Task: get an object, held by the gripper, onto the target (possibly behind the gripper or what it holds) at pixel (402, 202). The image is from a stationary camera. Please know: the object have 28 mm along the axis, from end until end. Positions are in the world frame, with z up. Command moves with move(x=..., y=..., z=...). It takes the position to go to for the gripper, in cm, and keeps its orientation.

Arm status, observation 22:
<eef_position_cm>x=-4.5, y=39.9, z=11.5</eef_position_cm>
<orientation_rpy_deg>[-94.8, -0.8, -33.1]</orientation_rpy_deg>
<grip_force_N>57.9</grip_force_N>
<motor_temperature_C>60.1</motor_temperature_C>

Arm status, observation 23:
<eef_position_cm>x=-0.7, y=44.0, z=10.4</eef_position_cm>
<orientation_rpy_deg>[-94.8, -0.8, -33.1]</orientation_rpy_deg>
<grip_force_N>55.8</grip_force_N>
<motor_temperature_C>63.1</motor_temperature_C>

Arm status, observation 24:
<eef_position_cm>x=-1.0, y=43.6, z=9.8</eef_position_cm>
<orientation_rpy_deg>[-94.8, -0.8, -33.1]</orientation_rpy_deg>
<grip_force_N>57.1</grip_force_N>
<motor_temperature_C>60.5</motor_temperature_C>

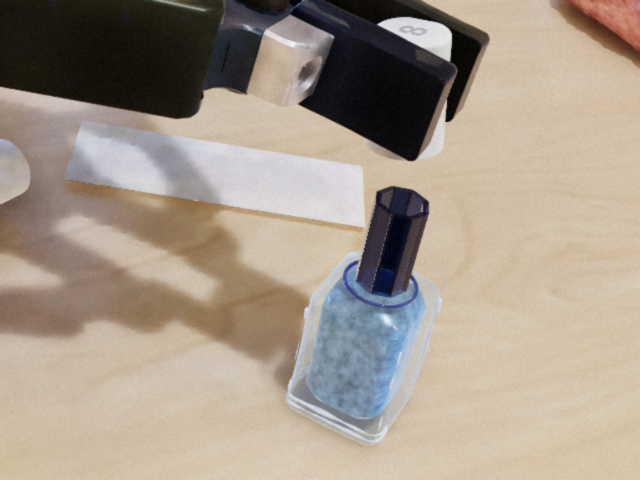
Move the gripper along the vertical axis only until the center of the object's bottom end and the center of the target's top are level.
move(x=-1.0, y=43.6, z=8.3)
